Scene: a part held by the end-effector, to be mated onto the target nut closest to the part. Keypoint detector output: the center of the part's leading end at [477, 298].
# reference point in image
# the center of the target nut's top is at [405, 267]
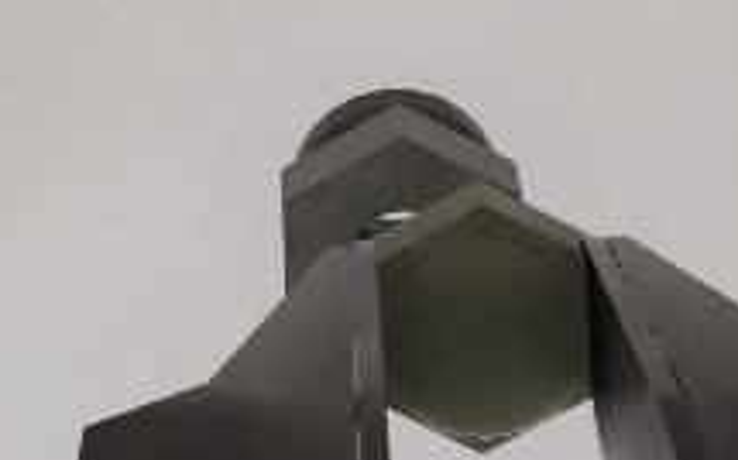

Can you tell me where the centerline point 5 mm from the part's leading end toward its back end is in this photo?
[484, 340]

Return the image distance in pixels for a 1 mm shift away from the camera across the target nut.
15.4

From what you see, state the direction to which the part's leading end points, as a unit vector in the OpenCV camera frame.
[0.02, -0.35, 0.94]

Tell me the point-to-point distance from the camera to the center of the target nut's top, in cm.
14.7 cm

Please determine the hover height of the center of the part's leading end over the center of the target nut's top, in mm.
8.3 mm

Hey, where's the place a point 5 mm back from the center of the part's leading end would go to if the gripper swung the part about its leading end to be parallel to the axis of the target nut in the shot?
[484, 340]

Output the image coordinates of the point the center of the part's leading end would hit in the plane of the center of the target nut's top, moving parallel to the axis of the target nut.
[466, 232]

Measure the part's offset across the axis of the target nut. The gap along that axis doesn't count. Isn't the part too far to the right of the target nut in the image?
Yes

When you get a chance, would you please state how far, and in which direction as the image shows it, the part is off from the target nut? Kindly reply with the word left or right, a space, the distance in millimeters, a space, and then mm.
right 3.8 mm

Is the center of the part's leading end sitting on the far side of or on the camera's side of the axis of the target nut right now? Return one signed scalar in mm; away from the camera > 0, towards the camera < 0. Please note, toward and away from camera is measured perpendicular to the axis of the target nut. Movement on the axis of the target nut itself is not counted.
-1.7

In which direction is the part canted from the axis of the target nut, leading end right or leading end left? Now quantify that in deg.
0.0 degrees

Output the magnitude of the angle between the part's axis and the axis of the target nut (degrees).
0.3 degrees
